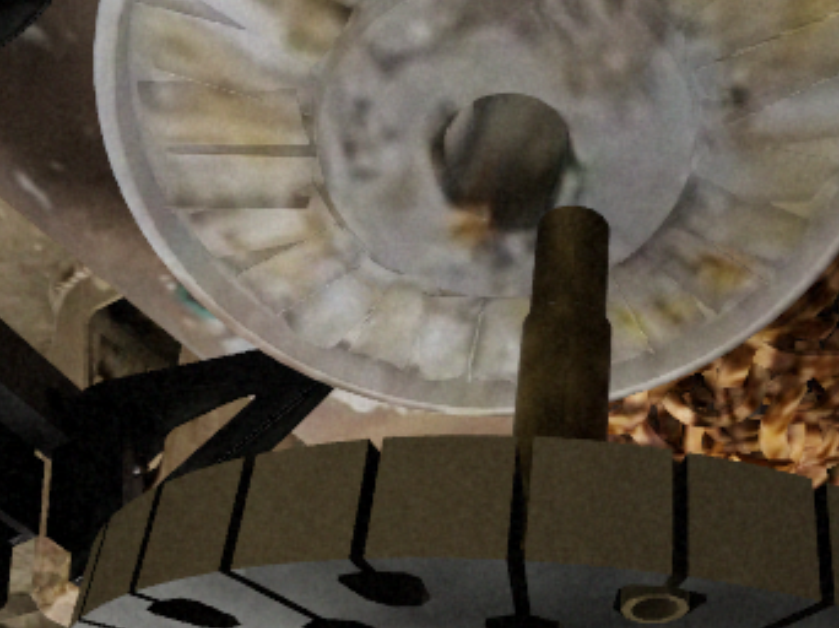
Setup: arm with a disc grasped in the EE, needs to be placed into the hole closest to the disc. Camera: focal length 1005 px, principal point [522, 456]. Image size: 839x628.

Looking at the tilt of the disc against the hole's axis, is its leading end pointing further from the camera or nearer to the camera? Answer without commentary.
Nearer
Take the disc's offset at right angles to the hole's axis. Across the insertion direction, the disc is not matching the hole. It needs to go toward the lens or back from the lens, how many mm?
Toward the lens, 15 mm.
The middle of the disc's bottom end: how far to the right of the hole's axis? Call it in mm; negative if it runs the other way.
+10
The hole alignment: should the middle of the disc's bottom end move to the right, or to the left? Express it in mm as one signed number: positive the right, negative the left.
-10
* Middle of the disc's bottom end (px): [573, 229]
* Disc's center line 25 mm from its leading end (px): [566, 344]
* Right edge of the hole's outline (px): [581, 152]
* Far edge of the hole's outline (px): [514, 218]
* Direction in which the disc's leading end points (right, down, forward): [0.07, -0.88, 0.47]
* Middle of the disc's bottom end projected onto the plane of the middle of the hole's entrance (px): [572, 221]
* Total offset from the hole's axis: 18 mm
